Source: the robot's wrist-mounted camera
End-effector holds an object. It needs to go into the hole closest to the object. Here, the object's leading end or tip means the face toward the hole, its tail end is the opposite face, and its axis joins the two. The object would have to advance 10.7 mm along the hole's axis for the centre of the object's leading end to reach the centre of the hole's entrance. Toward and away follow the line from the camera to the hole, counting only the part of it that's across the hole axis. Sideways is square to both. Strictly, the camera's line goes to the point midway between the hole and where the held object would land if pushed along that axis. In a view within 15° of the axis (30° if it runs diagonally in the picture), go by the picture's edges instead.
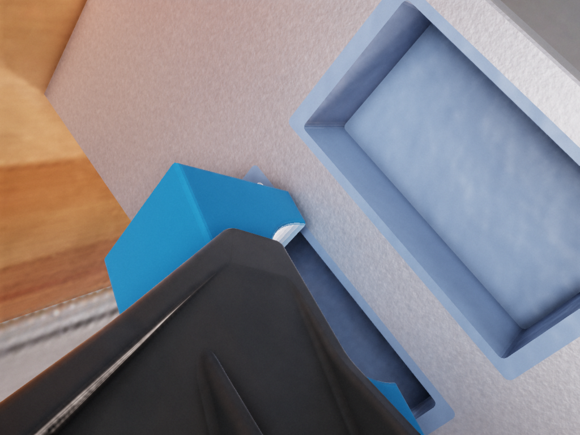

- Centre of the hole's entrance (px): [297, 326]
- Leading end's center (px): [302, 339]
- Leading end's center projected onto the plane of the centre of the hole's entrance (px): [327, 324]

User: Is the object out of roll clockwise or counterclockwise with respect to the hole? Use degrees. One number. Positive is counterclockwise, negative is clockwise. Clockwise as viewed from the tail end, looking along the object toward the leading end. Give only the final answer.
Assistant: 0.9

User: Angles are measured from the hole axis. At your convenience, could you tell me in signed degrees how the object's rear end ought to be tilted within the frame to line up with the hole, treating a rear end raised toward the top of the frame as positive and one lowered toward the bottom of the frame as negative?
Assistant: -18.8°

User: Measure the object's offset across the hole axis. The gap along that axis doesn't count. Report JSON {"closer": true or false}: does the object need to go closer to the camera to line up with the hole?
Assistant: {"closer": false}
